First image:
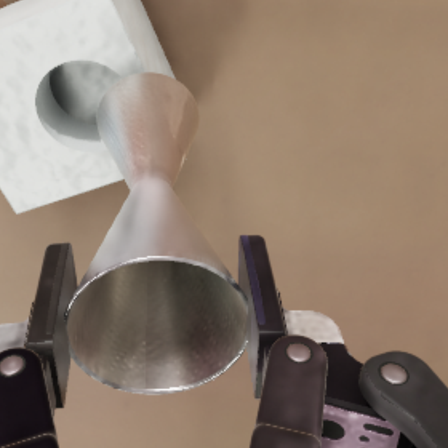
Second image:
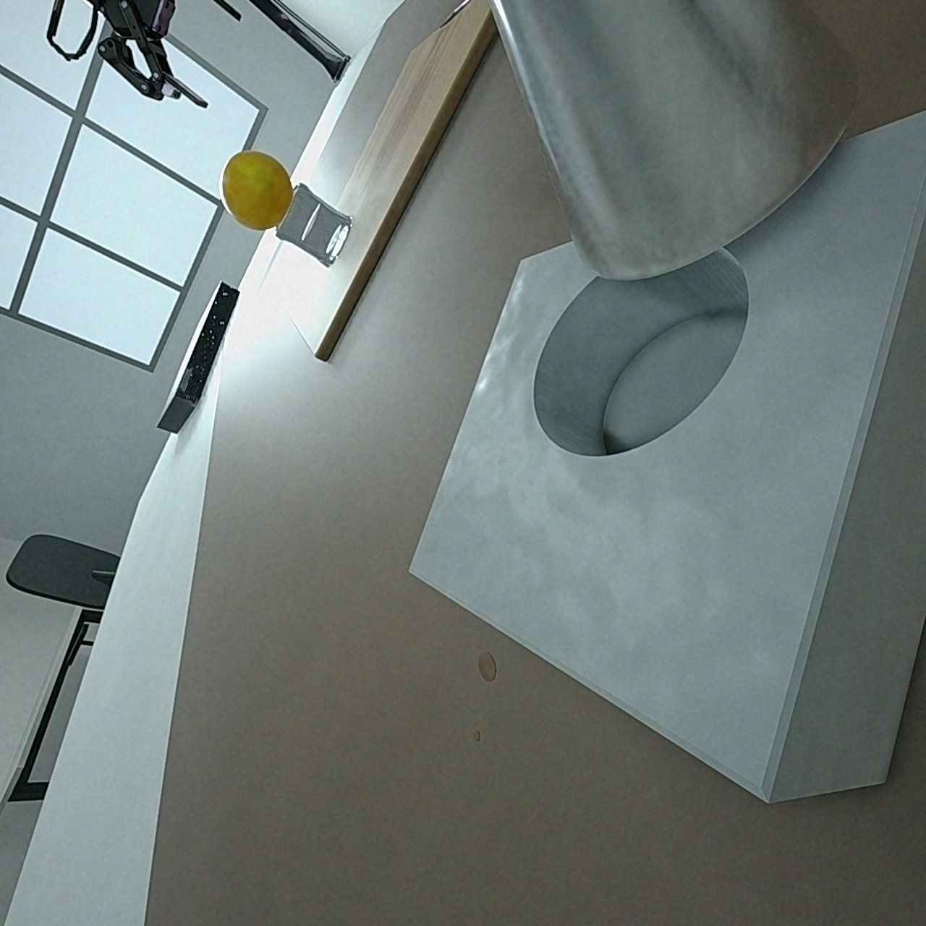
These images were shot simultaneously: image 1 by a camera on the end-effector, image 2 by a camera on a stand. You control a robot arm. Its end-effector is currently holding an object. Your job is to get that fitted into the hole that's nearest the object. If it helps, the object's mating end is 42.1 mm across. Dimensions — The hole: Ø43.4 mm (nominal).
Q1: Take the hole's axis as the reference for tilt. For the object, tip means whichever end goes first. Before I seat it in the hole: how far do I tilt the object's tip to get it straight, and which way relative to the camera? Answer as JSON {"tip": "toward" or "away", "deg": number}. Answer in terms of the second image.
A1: {"tip": "away", "deg": 2}
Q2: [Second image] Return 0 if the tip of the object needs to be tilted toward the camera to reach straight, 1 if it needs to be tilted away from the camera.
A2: 1
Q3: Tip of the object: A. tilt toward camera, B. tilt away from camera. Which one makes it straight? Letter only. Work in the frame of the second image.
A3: B
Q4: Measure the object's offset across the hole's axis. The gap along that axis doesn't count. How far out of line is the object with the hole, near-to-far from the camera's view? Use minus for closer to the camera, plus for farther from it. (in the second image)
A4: +10.2 mm
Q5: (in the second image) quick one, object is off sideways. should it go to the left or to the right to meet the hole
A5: to the left
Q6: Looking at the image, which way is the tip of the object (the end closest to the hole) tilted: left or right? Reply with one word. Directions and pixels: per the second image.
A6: left
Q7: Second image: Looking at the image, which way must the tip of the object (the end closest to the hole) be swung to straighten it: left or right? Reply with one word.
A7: right
